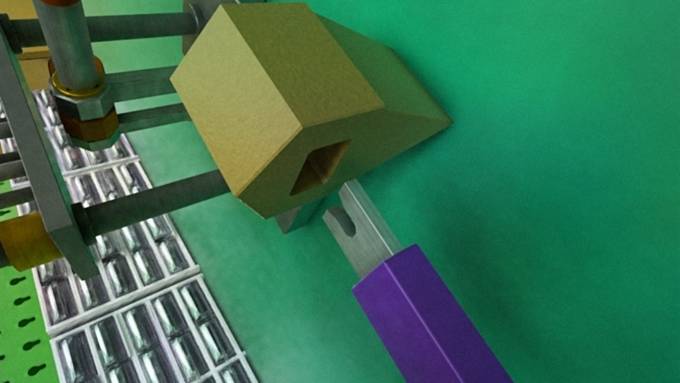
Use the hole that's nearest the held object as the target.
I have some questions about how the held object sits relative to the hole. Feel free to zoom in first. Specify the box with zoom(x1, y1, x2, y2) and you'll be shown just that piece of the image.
zoom(210, 43, 550, 383)
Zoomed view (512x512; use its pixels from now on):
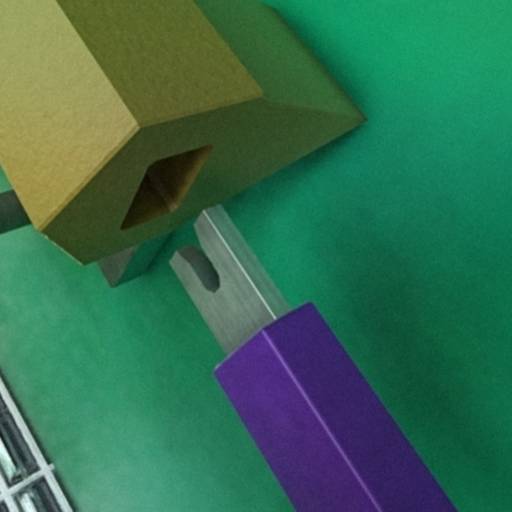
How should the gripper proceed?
It's lined up and straight, so guide it straight in.
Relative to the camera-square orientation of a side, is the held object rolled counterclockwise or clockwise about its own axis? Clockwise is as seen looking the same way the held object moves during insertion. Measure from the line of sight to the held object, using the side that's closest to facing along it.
Clockwise
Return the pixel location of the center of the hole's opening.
(164, 189)
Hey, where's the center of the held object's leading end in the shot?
(192, 234)
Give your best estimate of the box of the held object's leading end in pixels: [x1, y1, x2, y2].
[167, 202, 220, 262]
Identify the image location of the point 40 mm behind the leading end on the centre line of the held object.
(327, 441)
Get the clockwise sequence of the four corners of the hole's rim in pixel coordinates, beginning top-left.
(150, 162), (216, 142), (176, 210), (118, 232)
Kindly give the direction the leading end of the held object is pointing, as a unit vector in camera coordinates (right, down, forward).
[-0.52, -0.79, 0.31]
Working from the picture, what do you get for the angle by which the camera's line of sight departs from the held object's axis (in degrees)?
73°
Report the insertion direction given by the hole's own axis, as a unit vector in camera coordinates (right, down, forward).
[-0.53, -0.80, 0.30]
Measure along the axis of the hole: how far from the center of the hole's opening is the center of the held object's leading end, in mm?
10.1 mm
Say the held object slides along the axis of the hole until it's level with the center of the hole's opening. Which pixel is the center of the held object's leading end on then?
(163, 189)
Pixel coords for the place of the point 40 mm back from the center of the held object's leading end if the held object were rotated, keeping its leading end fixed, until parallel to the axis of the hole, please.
(327, 440)
